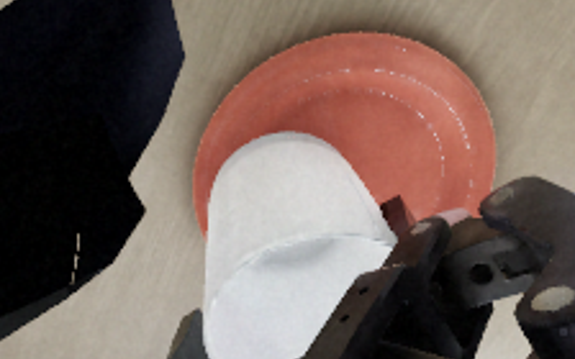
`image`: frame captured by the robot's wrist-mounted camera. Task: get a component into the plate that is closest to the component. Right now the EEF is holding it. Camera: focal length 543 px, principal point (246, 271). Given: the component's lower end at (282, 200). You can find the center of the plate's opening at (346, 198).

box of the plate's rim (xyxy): [221, 71, 471, 296]
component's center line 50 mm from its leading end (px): (298, 267)
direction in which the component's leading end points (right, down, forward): [-0.07, -0.59, 0.80]
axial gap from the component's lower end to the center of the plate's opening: 4 mm
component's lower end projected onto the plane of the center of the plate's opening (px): (281, 196)
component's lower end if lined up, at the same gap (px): (347, 202)
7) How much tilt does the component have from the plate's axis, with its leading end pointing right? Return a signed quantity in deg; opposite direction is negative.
-1
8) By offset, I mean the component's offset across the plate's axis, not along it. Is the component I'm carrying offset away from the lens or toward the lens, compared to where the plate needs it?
It's offset toward the lens.
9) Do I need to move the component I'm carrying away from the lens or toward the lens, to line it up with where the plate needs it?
I need to move it away from the lens.
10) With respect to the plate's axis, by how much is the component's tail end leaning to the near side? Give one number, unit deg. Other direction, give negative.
-1
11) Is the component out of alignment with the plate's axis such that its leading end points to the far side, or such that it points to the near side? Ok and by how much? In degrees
near side, 1 degree
